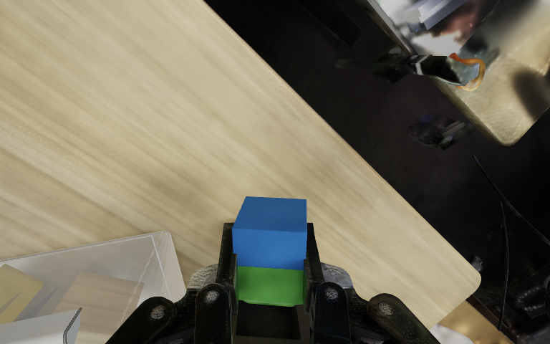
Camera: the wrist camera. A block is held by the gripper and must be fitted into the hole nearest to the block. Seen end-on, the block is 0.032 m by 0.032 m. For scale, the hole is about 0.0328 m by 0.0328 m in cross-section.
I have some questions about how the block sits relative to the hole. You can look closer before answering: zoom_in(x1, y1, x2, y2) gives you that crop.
zoom_in(170, 144, 370, 344)
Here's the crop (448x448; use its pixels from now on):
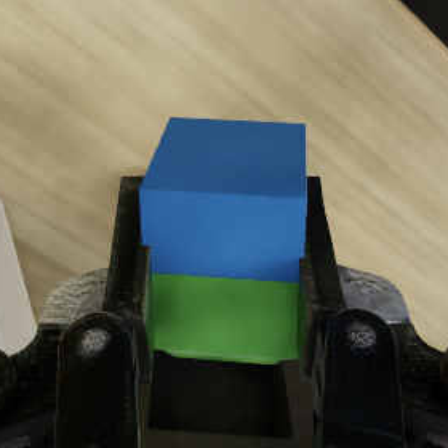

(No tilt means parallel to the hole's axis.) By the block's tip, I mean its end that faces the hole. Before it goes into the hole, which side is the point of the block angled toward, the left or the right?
It's angled toward the right.

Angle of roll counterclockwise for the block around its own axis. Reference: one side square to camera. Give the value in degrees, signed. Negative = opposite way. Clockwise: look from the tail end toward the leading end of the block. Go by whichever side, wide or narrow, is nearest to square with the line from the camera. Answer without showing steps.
-6

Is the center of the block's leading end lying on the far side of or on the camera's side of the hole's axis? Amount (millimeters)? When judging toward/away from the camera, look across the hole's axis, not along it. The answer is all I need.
camera's side, 0.4 mm

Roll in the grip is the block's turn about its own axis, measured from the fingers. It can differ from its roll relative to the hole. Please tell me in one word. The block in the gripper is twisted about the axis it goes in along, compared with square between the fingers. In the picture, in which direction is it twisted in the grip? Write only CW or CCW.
CW

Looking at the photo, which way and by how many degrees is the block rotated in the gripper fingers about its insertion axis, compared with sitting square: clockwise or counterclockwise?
clockwise, 7°

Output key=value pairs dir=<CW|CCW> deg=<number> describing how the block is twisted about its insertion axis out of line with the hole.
dir=CW deg=8

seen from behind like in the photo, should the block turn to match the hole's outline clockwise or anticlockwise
anticlockwise

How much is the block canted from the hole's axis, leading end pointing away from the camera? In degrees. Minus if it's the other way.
2

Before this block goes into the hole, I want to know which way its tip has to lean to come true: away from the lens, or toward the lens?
Toward the lens

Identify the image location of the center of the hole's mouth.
[219, 374]

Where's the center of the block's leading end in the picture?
[229, 317]

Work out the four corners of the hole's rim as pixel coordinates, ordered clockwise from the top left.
[157, 320], [278, 330], [293, 439], [146, 428]

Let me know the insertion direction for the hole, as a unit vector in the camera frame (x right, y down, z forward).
[-0.15, 0.93, 0.34]

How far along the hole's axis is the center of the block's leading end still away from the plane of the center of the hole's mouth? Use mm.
17.7 mm

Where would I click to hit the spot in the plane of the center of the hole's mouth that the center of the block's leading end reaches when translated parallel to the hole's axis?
[218, 375]

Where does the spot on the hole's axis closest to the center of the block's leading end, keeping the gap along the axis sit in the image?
[230, 316]
